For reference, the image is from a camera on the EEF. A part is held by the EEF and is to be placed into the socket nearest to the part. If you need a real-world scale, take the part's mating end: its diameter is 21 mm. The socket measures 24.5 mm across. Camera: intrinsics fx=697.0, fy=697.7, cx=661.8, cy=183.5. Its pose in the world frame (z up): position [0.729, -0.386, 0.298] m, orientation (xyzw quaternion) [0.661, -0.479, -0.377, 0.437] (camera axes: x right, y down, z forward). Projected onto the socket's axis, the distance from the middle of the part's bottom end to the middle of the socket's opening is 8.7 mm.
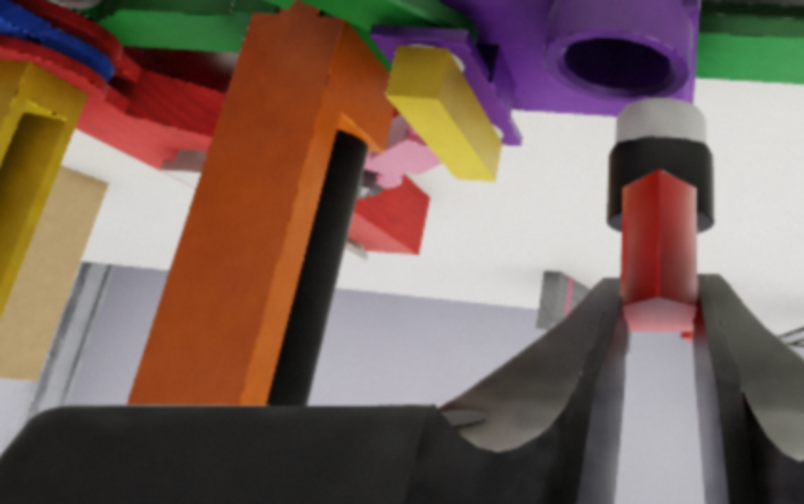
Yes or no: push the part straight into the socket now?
No. Swing the part's rear end 4° left, pivoting on its leading end. Shift the part 11.3 mm left and 3.0 mm toward the camera. Then push it straight in.

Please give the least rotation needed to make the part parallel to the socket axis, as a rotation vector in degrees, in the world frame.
[-4, -1, 0]

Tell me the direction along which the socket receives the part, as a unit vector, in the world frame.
[0.00, 0.00, -1.00]

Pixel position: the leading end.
(661, 114)

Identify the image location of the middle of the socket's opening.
(616, 70)

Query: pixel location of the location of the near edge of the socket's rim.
(617, 39)

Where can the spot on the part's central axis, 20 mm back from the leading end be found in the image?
(660, 197)

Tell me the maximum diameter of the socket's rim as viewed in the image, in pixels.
115

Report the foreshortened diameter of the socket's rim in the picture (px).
55

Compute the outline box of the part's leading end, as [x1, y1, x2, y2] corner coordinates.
[617, 95, 705, 132]

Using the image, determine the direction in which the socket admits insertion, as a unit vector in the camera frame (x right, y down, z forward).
[0.08, -0.94, 0.33]

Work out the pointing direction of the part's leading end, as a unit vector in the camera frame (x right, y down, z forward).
[0.01, -0.95, 0.33]

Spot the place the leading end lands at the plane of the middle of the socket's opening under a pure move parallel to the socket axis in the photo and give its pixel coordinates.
(664, 81)
